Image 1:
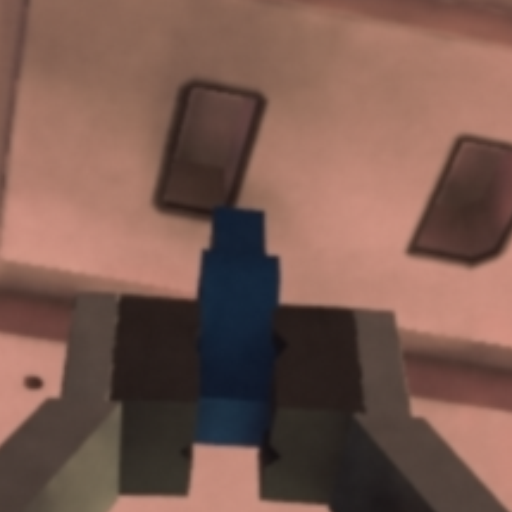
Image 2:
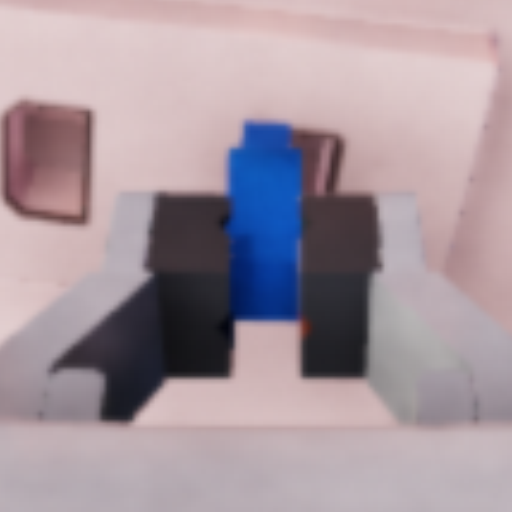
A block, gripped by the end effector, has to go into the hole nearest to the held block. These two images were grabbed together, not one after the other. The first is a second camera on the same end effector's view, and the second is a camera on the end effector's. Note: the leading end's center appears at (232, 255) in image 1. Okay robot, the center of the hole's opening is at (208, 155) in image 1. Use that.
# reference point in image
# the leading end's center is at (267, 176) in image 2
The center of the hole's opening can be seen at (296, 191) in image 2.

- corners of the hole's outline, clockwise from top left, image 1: (191, 87), (259, 100), (224, 217), (162, 206)
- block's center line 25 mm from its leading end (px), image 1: (232, 417)
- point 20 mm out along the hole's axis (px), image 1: (204, 262)
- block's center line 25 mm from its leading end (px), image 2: (263, 290)
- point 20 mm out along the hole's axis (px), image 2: (298, 284)
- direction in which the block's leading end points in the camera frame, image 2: [0.03, -0.41, 0.91]
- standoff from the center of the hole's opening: 8.4 mm
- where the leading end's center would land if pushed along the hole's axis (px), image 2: (267, 139)
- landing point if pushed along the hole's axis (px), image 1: (233, 212)
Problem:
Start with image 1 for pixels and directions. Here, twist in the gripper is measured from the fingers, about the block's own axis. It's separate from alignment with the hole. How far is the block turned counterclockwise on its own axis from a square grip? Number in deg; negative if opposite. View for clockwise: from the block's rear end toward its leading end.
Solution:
0
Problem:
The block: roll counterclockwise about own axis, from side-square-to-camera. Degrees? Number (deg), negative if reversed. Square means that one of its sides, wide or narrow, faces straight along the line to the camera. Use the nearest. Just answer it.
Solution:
-5
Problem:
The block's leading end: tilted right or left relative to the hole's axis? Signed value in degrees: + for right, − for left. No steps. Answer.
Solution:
-1
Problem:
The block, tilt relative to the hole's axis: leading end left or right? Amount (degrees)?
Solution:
left, 1°
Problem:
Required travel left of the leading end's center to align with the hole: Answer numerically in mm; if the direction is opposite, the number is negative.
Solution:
+3.5
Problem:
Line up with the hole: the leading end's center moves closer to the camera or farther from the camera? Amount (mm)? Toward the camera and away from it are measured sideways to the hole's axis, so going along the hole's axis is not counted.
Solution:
closer, 9.8 mm
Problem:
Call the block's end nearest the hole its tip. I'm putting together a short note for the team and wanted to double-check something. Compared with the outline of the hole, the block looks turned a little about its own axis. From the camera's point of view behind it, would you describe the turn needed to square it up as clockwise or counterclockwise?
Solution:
Clockwise
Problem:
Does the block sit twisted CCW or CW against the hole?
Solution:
It sits twisted 8° CCW.
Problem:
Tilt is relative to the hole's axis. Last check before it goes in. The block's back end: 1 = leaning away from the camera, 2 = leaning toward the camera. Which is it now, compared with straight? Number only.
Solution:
1
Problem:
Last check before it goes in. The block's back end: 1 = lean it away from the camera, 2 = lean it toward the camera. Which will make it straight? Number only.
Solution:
2
